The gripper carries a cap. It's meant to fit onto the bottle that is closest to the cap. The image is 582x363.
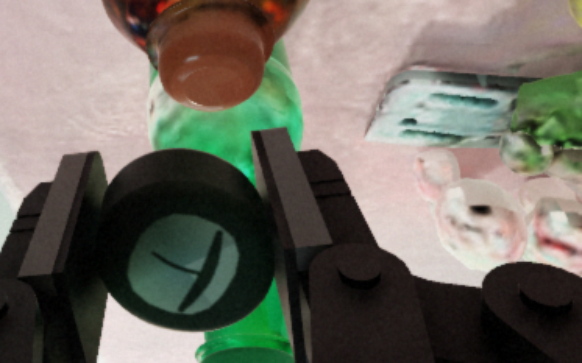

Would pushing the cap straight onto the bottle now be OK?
No. Swing the cap's tail end 28 degrees away from the camera, pivoting on its leading end. Shift the cap 8 mm right and 3 mm away from the camera. Then slide it straight on.
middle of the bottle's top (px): [212, 87]
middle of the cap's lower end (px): [182, 214]
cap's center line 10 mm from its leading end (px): [181, 245]
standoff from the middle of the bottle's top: 36 mm
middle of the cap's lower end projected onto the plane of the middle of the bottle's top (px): [179, 78]
